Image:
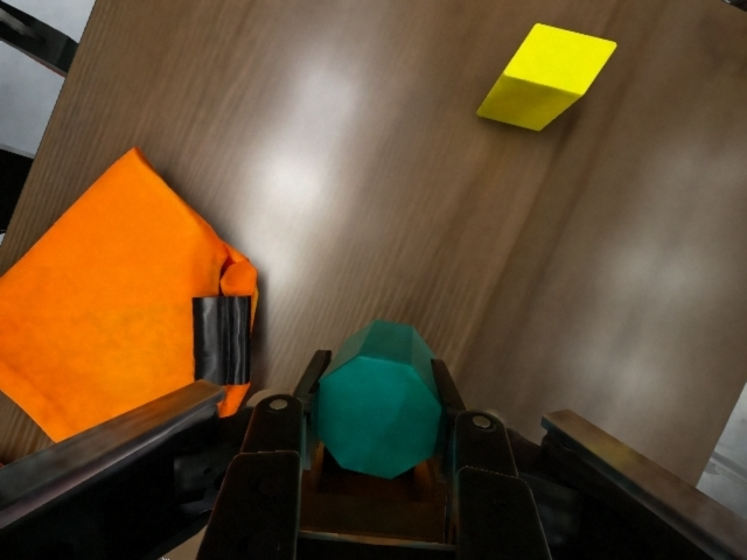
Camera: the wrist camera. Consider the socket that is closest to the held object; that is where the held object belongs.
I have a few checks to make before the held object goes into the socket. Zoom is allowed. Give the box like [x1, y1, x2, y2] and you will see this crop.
[150, 200, 510, 560]
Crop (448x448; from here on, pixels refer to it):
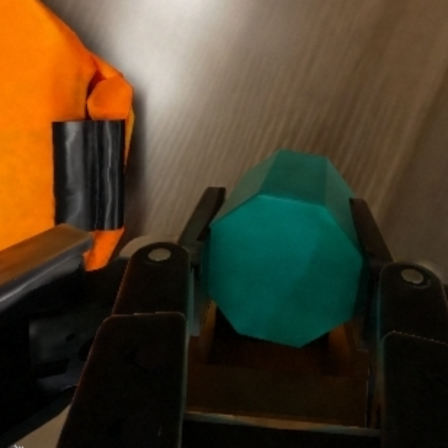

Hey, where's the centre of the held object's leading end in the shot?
(279, 291)

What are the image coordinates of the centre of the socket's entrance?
(275, 318)

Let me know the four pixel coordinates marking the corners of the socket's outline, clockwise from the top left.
(218, 277), (333, 288), (356, 378), (191, 362)

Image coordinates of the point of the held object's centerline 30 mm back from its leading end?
(294, 196)

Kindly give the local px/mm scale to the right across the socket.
3.3

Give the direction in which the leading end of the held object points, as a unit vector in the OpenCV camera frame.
[-0.14, 0.98, 0.16]

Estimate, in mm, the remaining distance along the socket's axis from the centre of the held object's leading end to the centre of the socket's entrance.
11.2 mm

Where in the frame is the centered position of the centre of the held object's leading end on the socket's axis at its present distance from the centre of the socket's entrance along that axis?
(278, 283)

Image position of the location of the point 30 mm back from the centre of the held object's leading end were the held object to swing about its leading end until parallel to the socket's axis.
(288, 191)

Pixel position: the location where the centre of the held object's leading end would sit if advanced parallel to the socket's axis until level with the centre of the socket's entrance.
(275, 328)

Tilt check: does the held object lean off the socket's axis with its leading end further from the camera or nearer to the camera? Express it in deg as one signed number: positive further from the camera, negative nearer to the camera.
7.2

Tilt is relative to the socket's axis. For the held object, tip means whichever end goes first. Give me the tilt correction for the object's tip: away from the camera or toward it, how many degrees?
Toward the camera, 7.2°

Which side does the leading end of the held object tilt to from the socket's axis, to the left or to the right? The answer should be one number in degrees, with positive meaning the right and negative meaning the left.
-3.4

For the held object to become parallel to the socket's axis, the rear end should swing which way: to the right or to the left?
left

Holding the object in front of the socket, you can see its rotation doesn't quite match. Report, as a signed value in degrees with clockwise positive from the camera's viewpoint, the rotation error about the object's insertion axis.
+6.7 degrees

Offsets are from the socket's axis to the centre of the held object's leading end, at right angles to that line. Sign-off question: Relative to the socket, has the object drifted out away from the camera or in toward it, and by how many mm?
In toward the camera, 4.9 mm

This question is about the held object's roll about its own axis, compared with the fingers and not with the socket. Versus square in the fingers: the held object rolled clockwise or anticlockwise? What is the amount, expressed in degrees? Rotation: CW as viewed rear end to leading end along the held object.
clockwise, 6.2°

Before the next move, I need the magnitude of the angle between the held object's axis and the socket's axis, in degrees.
7.9°
